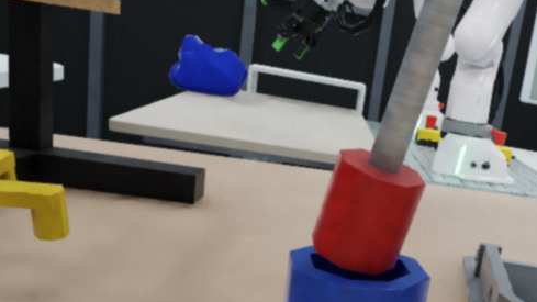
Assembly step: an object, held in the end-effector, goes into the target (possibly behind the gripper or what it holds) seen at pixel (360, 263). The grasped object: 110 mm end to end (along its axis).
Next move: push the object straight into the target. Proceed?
Not yet. Swing the object's back end 10.9 degrees to the left and 7.1 degrees further from the camera, pivoting on its leading end. Move the object 2 mm to the right and 2 mm further from the camera. Then slide it straight in.
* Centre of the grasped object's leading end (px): [352, 252]
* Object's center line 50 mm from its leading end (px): [432, 31]
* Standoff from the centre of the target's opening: 3 mm
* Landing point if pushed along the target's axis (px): [350, 264]
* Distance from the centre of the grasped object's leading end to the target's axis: 3 mm
